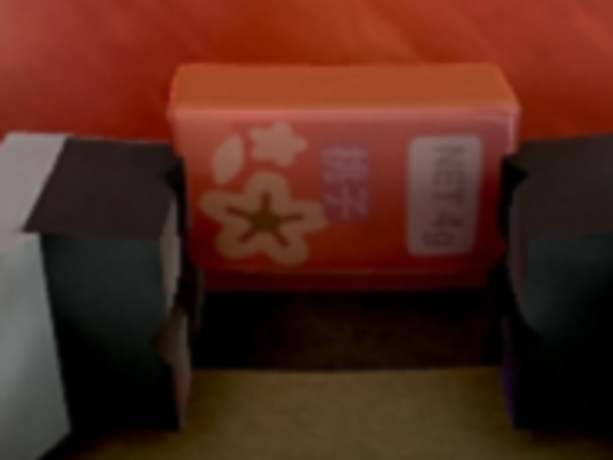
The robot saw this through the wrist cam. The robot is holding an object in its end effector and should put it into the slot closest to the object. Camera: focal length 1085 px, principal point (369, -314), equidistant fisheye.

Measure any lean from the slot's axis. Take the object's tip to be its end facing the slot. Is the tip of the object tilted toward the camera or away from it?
away
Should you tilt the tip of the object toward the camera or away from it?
toward
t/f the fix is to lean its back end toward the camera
false
